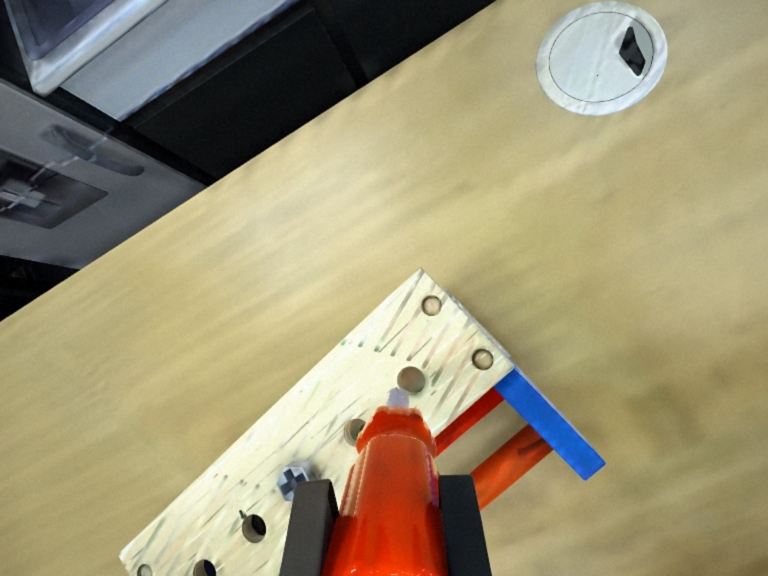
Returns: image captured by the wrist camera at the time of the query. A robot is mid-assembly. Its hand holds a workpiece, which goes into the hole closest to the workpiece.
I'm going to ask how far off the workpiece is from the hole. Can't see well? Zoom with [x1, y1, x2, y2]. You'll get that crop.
[350, 330, 450, 430]
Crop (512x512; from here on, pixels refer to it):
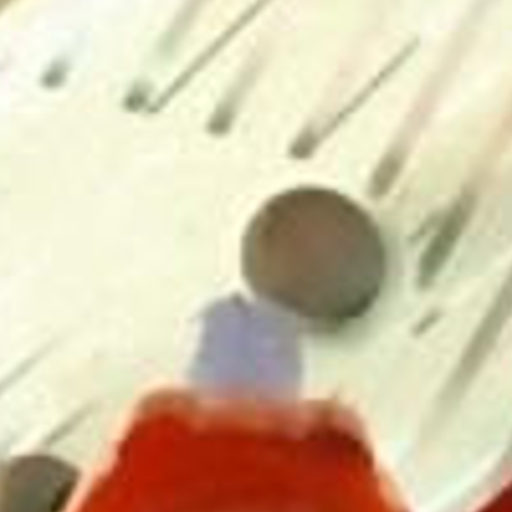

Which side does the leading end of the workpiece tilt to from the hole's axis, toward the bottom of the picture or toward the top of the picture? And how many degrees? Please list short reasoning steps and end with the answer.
Leading end at [245, 316]
30 mm back along its center line: [242, 430]
If it were straight, that would be at [156, 362]
The difference has a component of 66.9 px toward the bottom of the picture
At about 13.4 px/mm, that's 66.9 / 13.4 = 5.0 mm
Its tail end leans asin(5.0 / 30) = 10° that way, so its leading end points toward the top of the picture
Answer: 10° up

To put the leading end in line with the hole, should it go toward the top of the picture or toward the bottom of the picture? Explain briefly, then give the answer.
Leading end at [245, 316], hole at [310, 259]
Gap along the axis ≈ 27.2 mm
Pushed straight in, it lands at [305, 285]
Its miss has a component of 26.0 px toward the bottom of the picture
Scale that way ≈ 10.03 px/mm
Offset = 26.0 / 10.03 = 2.6 mm
Answer: up
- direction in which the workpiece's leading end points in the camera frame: [0.04, -0.05, 1.00]
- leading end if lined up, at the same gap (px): [250, 287]
